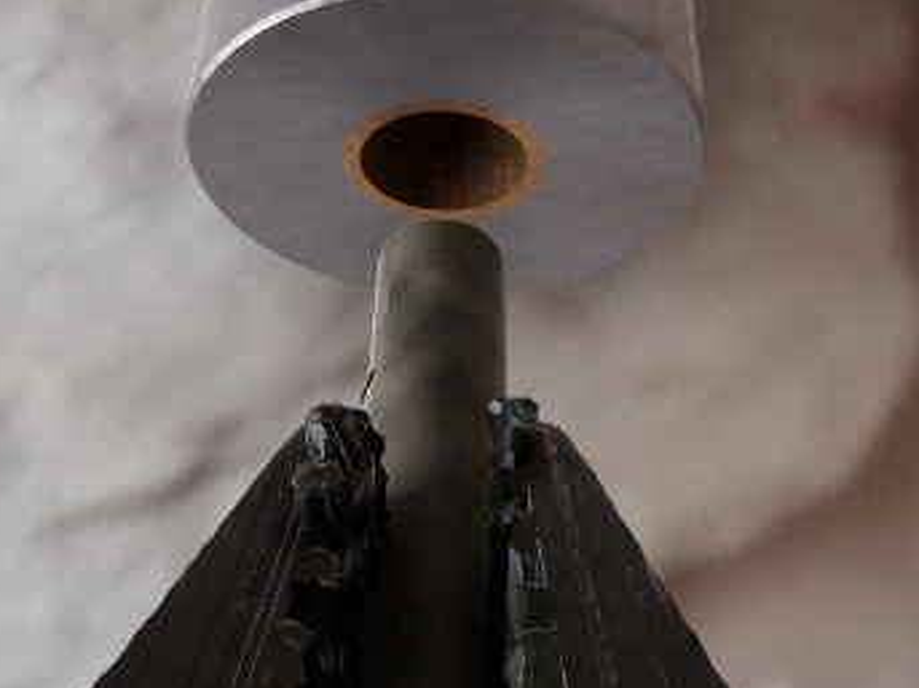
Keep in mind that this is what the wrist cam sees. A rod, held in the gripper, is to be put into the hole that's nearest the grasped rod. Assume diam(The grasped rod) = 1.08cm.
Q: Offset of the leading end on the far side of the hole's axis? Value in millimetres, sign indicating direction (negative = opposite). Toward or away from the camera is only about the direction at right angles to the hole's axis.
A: 0
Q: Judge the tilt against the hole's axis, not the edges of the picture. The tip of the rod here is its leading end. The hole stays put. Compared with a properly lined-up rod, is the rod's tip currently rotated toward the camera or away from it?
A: The tip is rotated 14° away from the camera.
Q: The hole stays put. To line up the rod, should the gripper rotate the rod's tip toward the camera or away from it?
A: Rotate the tip 14° toward the camera.
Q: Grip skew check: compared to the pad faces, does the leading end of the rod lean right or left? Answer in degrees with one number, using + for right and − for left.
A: 0
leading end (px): x=441, y=261
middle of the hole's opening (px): x=443, y=163
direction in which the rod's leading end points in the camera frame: [0.03, -0.57, 0.82]
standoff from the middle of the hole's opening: 11 mm
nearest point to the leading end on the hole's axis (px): x=439, y=264
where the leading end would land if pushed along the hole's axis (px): x=445, y=160
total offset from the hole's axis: 0 mm
